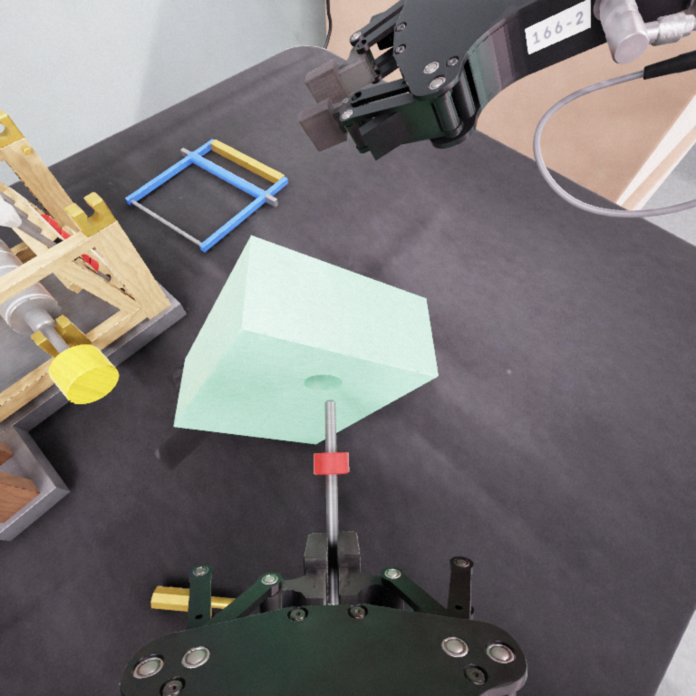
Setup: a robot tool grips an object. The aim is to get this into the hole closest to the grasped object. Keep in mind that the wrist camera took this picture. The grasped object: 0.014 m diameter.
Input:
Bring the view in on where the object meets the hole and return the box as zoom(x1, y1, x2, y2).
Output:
zoom(220, 340, 410, 530)
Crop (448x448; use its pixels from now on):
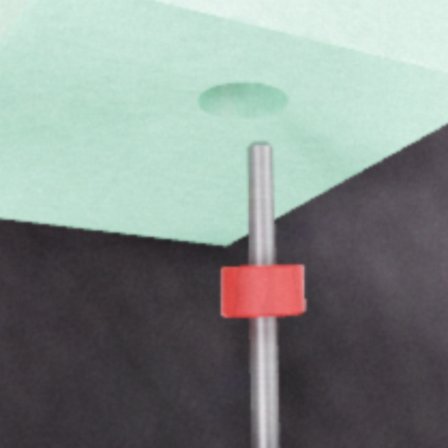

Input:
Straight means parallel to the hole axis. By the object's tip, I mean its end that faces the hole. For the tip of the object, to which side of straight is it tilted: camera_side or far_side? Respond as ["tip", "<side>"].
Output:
["tip", "camera_side"]

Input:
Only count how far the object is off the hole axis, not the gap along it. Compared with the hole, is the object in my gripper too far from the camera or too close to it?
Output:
It's too close to the camera.

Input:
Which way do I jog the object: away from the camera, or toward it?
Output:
away

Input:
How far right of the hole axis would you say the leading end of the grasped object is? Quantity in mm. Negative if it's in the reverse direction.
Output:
3.0

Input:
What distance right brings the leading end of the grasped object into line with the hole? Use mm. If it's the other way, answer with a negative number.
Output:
-3.0

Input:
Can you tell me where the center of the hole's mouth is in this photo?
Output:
[243, 101]

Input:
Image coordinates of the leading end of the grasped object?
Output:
[260, 142]

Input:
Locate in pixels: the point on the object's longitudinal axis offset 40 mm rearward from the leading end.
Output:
[264, 384]

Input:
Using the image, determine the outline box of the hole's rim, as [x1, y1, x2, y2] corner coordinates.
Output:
[197, 82, 288, 118]

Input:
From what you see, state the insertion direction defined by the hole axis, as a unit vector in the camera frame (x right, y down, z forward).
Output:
[-0.04, -0.88, 0.48]

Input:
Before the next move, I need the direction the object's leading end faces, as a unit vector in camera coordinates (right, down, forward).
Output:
[-0.03, -0.97, 0.25]

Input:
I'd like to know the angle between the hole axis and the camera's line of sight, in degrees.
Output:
66°

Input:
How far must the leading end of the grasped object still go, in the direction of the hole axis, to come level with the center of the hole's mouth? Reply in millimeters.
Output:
10.7 mm

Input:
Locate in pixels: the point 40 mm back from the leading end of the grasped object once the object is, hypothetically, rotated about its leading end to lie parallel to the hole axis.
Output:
[264, 383]

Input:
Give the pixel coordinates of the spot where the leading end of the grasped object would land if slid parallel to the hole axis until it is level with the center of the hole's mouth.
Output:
[259, 86]
